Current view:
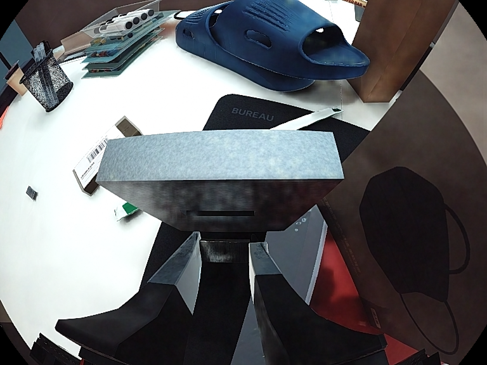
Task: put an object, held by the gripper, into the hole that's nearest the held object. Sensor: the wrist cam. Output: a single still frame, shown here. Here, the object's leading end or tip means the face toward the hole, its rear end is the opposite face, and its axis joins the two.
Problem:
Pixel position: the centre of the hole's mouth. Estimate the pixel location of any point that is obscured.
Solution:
x=217, y=213
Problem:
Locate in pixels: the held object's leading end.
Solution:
x=223, y=240
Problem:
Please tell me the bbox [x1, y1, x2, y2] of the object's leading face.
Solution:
[195, 238, 250, 241]
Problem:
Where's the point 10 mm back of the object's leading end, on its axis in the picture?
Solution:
x=223, y=256
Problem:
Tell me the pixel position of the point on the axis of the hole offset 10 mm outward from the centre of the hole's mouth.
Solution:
x=217, y=235
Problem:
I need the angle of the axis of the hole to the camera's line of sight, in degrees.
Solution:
77°
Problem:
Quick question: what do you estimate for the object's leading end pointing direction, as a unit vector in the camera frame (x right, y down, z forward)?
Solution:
[-0.01, -1.00, 0.05]
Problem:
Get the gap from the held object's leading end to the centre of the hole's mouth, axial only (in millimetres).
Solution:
10.2 mm
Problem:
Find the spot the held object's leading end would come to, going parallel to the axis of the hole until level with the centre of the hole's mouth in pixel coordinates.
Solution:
x=223, y=222
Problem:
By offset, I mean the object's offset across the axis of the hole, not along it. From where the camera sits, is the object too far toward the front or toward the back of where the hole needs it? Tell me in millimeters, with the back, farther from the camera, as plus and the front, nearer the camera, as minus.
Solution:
+20.9 mm
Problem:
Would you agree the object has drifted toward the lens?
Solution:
No
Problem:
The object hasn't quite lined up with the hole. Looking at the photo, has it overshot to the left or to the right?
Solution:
It has overshot to the right.
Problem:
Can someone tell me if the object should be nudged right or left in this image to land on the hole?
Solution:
It should be nudged left.
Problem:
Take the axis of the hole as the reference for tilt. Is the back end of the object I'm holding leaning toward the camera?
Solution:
No.
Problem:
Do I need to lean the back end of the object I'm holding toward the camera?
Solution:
Yes.
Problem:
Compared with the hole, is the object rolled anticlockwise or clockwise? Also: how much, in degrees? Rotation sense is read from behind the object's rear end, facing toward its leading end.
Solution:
Anticlockwise, 1°
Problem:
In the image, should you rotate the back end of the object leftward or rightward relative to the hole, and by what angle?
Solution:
Leftward, 2°
